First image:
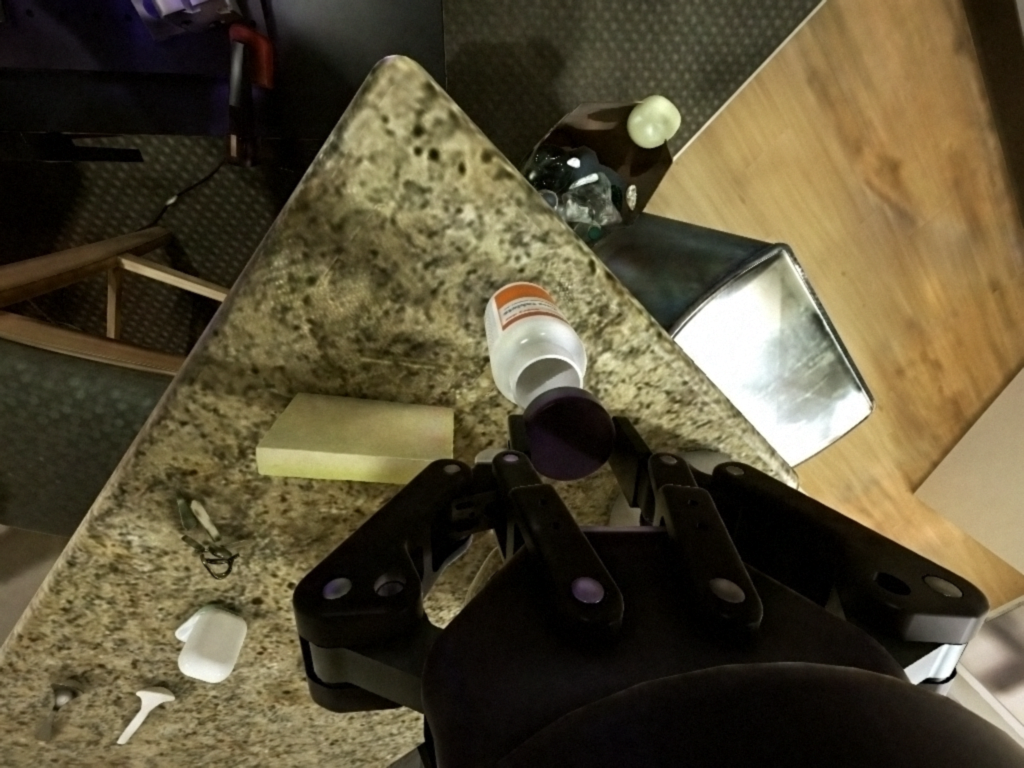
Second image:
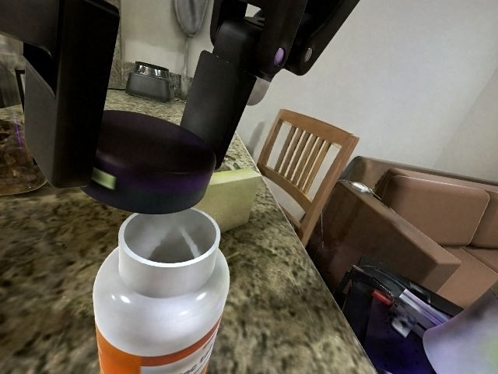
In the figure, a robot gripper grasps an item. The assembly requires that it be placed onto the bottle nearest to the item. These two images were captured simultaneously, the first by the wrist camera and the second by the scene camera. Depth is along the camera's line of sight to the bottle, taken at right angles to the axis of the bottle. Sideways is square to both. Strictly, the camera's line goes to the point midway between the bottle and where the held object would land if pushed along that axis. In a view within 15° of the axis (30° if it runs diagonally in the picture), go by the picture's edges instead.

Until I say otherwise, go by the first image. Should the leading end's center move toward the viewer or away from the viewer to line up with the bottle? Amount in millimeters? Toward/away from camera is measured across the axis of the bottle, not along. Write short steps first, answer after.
The first image: leading end at (563,427), bottle at (547,387)
The second image: leading end at (146,175), bottle at (173,230)
Let g be the gap along the axis, d the offset away from the first image's camera, and s the offset to the right in the first image
s ≈ 0.0 mm
In the first image it looks 19.2 mm out along the axis: 0.52 g + 0.85 d = 19.2
In the second image it looks 17.4 mm out along the axis: 0.78 g + 0.29 d - 0.56 s = 17.4
Solving: g = 18.0 mm, d = 11.6 mm
Answer: 11.6 mm toward
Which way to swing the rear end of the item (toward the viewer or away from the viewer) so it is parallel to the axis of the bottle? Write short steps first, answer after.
If it were straight, the item would be seen about 38° from end-on
It's seen about 28° from end-on
Its rear end leans 38 - 28 = 10° toward the viewer, so its leading end points away from the viewer
Answer: Away
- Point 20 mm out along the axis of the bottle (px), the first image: (556,410)
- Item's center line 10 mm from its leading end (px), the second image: (153,148)
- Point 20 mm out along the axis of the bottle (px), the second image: (178,180)
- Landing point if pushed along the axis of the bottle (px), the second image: (145,219)
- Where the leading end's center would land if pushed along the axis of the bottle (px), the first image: (555,405)
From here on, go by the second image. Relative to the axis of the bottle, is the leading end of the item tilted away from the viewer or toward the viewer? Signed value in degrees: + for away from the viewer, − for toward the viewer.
+6
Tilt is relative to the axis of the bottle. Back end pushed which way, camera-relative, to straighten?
Away from the camera.
